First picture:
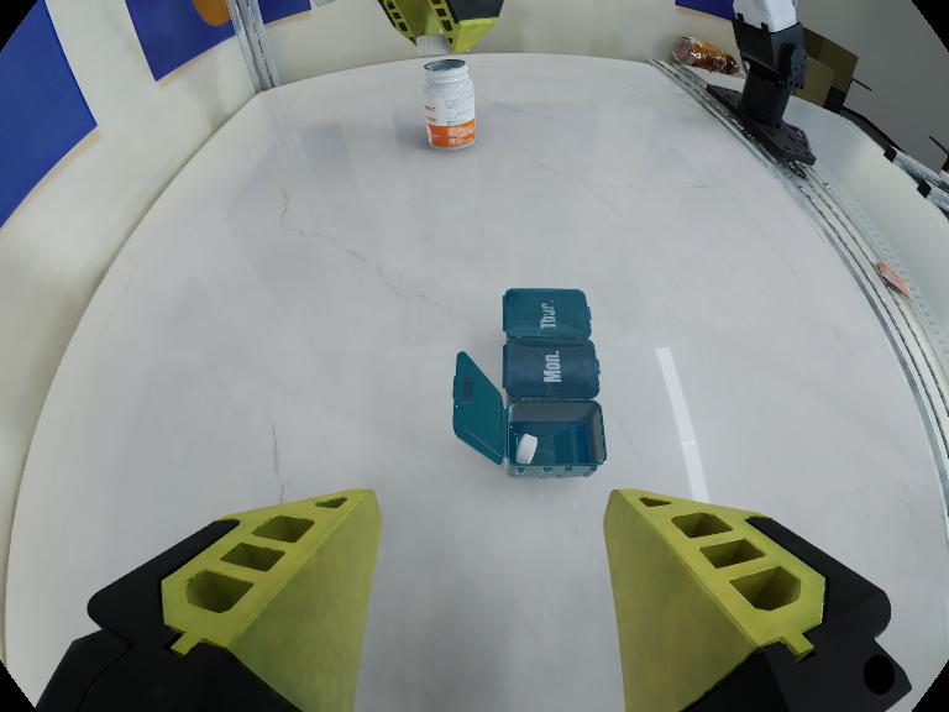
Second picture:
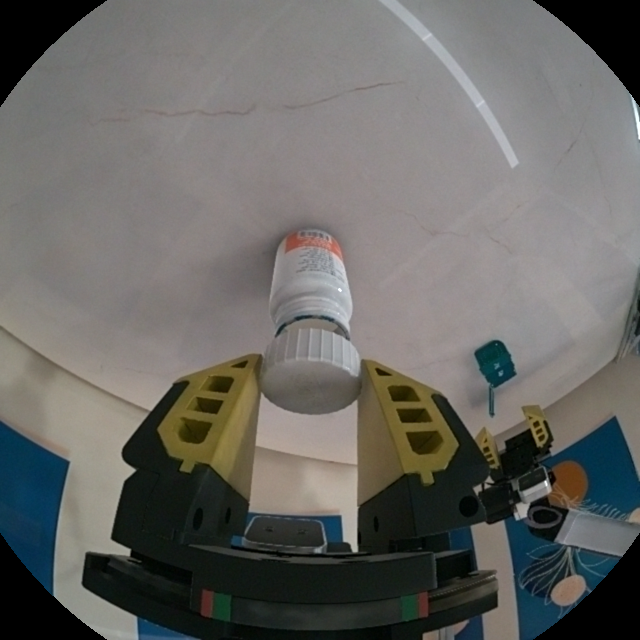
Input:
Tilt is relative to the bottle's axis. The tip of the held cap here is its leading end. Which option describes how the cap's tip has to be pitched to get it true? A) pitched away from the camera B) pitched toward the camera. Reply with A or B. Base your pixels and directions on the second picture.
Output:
B

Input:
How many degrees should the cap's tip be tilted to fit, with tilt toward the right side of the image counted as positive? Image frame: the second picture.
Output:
-5°

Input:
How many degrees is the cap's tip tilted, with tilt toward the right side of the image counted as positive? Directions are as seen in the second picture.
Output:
5°
